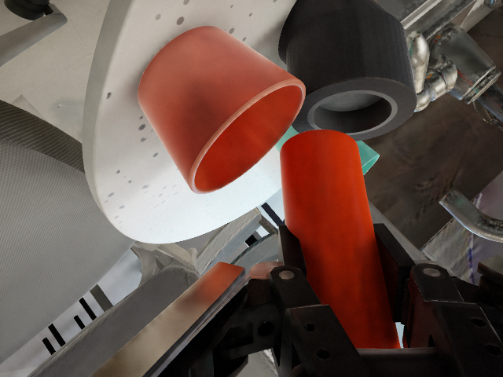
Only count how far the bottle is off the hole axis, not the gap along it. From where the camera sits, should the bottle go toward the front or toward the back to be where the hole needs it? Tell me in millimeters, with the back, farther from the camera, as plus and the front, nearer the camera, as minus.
+6 mm
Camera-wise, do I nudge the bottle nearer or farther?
farther
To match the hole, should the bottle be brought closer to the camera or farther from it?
Farther
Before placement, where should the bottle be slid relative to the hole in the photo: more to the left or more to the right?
It should be slid more to the right.
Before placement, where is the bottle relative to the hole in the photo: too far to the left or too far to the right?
It's too far to the left.
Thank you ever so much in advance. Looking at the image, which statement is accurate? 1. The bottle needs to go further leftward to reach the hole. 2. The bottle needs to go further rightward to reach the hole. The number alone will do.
2
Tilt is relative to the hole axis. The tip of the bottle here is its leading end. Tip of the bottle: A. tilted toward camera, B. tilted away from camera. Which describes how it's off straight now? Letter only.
B
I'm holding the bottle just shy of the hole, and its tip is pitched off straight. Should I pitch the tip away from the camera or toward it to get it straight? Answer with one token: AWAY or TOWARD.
TOWARD
